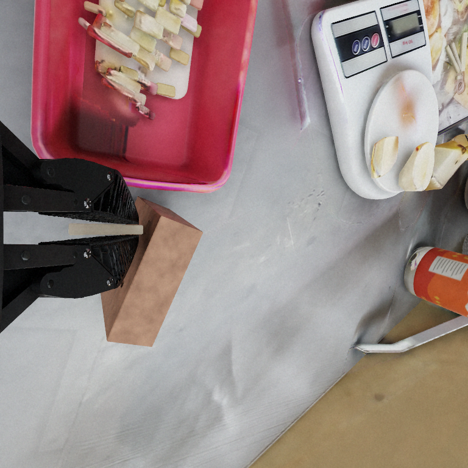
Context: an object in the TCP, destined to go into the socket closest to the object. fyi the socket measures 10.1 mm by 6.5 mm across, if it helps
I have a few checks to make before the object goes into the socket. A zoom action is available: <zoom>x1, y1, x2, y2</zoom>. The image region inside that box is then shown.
<zoom>90, 170, 190, 270</zoom>
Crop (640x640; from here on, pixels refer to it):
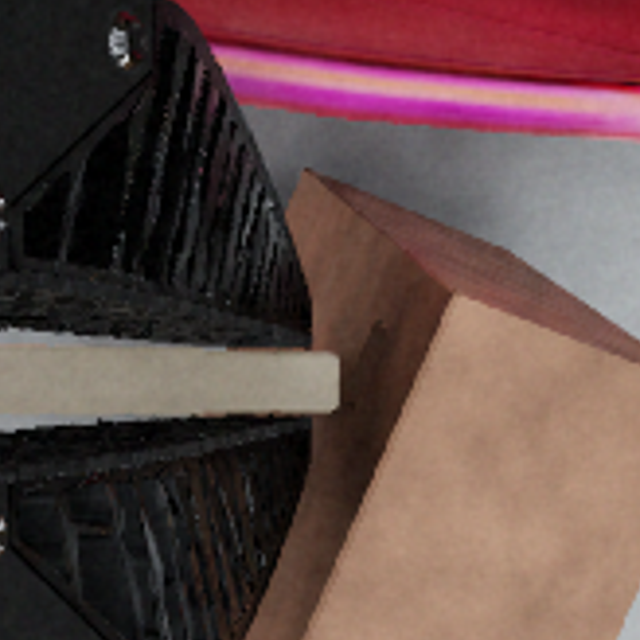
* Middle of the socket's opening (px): [365, 363]
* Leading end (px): [335, 382]
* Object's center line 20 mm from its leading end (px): [145, 380]
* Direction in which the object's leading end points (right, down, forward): [0.84, 0.00, 0.55]
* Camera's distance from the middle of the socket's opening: 20.9 cm
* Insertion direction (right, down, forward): [0.79, 0.33, 0.52]
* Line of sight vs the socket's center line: 74.8 degrees
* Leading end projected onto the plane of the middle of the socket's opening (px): [342, 384]
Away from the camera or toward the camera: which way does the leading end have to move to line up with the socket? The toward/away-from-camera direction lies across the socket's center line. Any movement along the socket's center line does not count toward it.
Toward
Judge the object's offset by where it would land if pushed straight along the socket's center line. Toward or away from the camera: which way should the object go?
Toward the camera
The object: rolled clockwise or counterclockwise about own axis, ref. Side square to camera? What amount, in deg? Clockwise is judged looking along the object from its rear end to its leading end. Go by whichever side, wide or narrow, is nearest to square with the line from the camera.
Hard to tell from this view: probably between 11.0 degrees clockwise and 17.0 degrees counterclockwise. I'd look again from closer, or from another side.
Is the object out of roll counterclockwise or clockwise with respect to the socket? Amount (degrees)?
Can't tell exactly from this view: probably between 9.0 degrees clockwise and 20.0 degrees counterclockwise. A closer look or another angle would help.
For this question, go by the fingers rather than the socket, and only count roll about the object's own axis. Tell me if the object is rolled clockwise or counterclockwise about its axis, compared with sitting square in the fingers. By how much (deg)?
Unclear from this view: somewhere between 21.0 degrees clockwise and 7.0 degrees counterclockwise. I'd look again from closer, or from another side.
